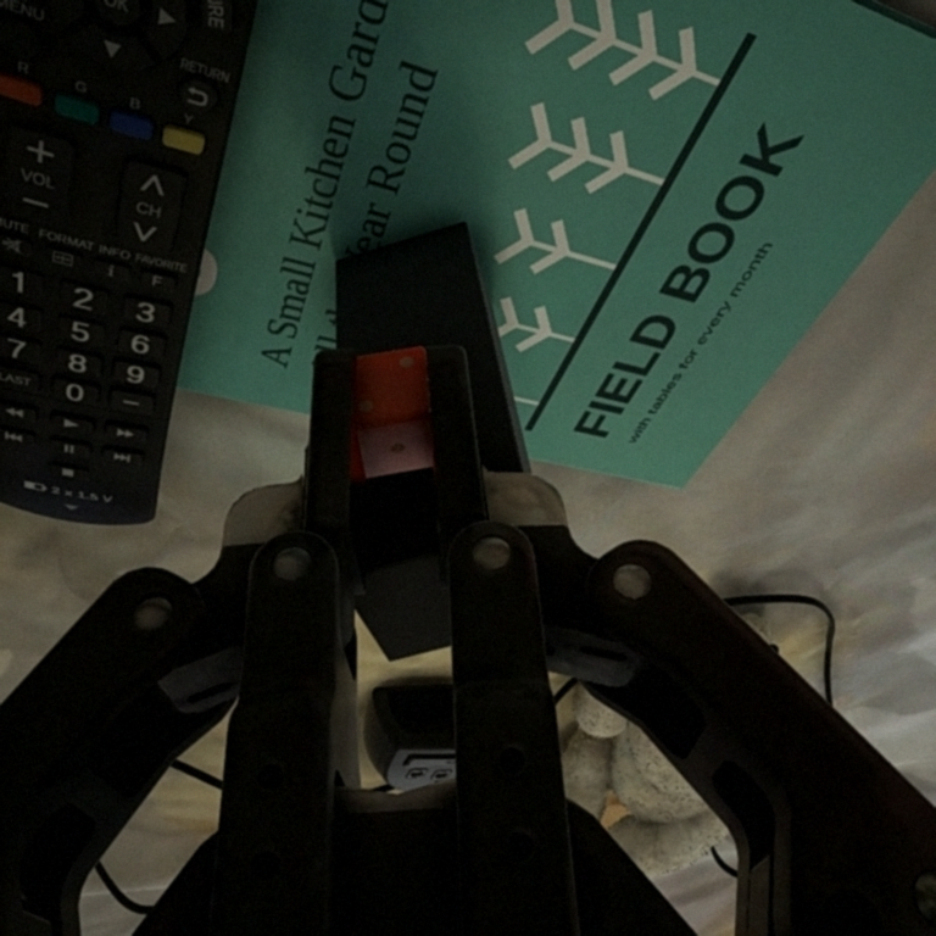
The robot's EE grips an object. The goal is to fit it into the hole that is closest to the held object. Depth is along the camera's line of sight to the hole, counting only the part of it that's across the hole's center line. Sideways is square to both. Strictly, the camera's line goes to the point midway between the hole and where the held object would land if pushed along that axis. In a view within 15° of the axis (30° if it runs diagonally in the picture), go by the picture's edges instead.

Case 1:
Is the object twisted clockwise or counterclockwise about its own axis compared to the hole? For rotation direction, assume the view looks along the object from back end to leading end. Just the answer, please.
counterclockwise

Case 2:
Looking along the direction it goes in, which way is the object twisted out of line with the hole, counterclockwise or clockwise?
It's twisted 4.1° counterclockwise out of line.

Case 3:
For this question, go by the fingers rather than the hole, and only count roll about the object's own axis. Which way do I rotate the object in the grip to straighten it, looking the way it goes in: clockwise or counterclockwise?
clockwise

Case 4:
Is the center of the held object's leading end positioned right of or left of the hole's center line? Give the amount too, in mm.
0 mm

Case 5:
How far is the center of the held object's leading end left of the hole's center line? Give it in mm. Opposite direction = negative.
0

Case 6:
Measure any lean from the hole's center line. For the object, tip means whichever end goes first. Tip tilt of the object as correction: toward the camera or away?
As correction, the tip should be tilted 12.5° toward the camera.

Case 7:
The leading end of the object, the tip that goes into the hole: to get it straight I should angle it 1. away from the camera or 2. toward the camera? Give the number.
2

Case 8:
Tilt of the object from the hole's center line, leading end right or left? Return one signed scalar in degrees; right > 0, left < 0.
-10.7
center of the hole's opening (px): [413, 477]
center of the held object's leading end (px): [394, 441]
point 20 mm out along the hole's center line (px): [378, 404]
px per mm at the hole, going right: 5.1
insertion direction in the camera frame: [0.27, 0.66, 0.70]

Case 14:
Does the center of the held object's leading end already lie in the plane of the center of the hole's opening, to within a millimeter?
no
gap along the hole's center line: 10 mm
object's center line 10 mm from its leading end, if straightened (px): [376, 402]
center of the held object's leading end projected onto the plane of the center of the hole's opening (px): [412, 477]
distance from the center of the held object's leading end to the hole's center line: 0 mm
